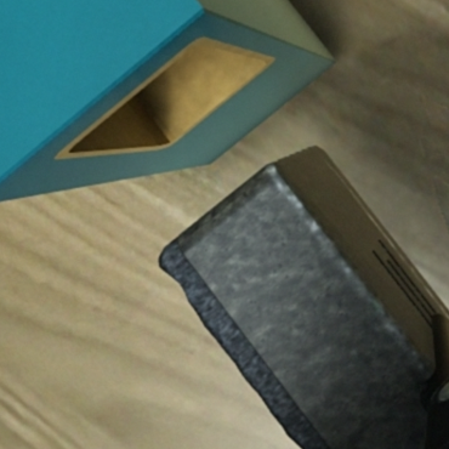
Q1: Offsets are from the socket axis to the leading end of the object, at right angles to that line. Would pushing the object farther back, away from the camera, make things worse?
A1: No
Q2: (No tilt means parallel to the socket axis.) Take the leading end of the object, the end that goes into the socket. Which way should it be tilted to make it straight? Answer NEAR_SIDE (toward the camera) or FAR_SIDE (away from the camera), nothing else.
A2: FAR_SIDE
